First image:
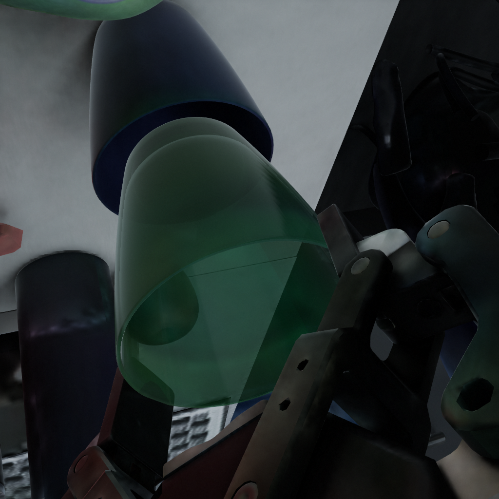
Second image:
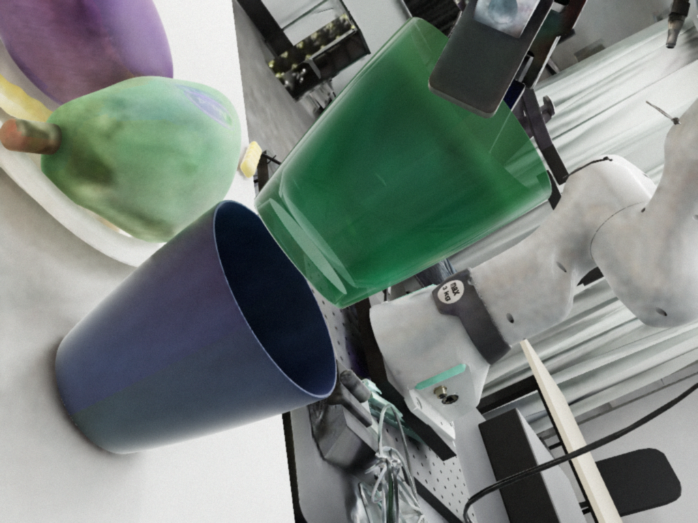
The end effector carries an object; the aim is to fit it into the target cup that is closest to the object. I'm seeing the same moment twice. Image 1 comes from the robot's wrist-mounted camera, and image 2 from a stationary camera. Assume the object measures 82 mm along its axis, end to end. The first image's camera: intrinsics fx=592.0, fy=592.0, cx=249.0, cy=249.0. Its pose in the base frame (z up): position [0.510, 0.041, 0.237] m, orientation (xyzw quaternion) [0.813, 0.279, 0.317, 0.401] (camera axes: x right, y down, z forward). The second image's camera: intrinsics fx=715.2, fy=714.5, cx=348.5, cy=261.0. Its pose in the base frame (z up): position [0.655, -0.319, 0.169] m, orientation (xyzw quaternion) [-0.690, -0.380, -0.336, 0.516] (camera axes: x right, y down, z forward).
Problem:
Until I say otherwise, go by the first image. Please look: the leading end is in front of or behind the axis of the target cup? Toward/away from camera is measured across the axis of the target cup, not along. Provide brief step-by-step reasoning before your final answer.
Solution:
The first image: leading end at [188, 171], target cup at [186, 167]
The second image: leading end at [297, 254], target cup at [278, 296]
Let g be the gap along the axis, d the offset away from the first image's camera, and s the offset to the right in the first image
s ≈ 0.4 mm
In the first image it looks 1.7 mm out along the axis: 0.79 g + 0.61 d = 1.7
In the second image it looks 13.3 mm out along the axis: 0.94 g - 0.19 d + 0.29 s = 13.3
Solving: g = 11.6 mm, d = -12.2 mm
Answer: in front
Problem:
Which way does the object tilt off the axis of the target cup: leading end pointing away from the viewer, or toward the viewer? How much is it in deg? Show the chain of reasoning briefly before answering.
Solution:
If it were straight, the object would be seen about 53° from end-on
It's seen about 39° from end-on
Its back end leans 53 - 39 = 14° toward the viewer, so its leading end points away from the viewer
Answer: away, 14 deg
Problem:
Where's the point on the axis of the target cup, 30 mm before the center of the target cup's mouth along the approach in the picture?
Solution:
[204, 225]
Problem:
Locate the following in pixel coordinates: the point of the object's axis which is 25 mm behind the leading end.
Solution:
[204, 211]
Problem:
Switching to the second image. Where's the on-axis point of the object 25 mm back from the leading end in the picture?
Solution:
[351, 211]
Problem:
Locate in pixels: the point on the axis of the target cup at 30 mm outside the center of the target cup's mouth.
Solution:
[350, 258]
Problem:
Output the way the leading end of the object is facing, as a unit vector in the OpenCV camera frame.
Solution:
[-0.78, 0.62, 0.07]
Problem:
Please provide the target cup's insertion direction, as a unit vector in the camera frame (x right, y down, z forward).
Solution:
[-0.86, 0.46, 0.24]
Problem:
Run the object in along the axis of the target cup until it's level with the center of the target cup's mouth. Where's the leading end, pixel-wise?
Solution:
[270, 269]
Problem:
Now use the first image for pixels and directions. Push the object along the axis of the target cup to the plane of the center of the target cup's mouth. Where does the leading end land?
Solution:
[181, 149]
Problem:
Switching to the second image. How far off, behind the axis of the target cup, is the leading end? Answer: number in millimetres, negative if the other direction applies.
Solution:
7.1
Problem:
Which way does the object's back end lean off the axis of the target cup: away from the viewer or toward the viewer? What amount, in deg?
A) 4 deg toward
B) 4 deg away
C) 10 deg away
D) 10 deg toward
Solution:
C
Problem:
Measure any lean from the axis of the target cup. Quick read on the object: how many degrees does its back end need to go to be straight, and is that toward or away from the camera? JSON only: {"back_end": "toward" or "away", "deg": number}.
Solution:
{"back_end": "toward", "deg": 10}
